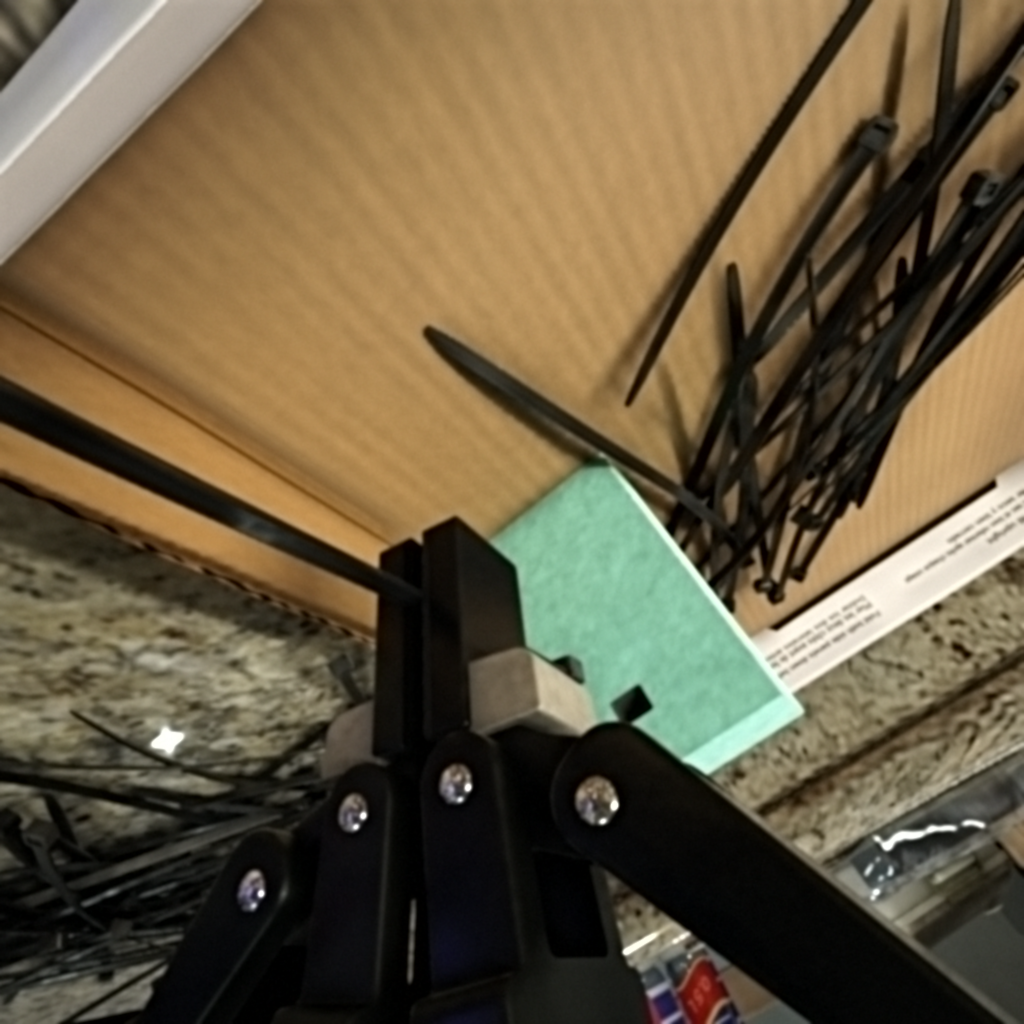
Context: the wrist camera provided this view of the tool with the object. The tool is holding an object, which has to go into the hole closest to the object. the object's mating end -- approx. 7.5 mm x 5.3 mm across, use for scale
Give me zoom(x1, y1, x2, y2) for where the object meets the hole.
zoom(510, 610, 690, 790)
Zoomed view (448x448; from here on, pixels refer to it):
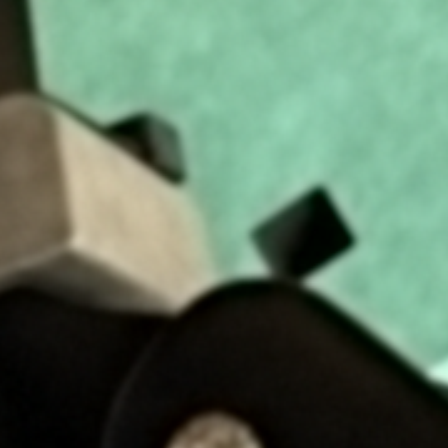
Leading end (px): (155, 168)
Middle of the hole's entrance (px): (302, 238)
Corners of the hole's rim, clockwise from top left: (251, 232), (320, 184), (355, 243), (284, 292)
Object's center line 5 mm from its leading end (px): (130, 155)
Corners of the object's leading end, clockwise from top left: (116, 155), (185, 130), (196, 182), (126, 207)
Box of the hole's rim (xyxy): [251, 184, 355, 292]
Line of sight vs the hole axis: 22 degrees
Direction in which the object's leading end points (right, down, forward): [0.53, 0.44, 0.72]
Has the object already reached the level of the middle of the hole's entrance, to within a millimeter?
No
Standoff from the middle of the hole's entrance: 30 mm
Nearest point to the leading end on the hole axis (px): (184, 188)
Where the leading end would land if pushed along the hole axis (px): (275, 220)
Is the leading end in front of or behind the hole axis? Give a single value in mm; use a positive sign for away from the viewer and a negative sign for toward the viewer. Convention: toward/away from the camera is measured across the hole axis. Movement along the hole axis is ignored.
3
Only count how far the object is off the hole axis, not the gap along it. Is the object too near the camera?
No
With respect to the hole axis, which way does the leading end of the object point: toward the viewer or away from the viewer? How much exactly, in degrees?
Toward, 3 degrees
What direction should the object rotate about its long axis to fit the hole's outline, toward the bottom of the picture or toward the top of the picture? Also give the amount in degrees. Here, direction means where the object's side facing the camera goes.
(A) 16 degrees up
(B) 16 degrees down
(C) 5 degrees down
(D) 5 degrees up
A
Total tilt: 4 degrees
